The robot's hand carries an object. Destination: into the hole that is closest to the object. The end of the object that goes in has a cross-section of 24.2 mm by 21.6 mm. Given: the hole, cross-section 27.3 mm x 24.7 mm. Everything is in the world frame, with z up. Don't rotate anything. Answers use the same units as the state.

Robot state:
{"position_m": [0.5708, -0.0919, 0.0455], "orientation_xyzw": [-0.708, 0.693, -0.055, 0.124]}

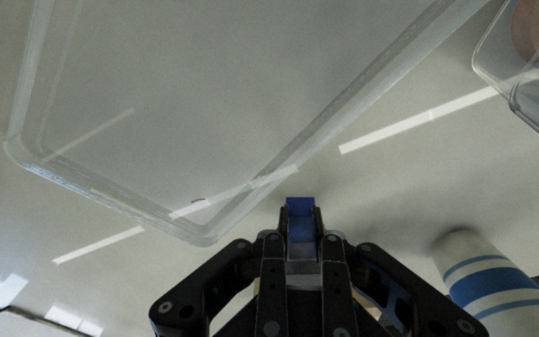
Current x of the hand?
0.5708
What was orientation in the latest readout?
[-0.708, 0.693, -0.055, 0.124]
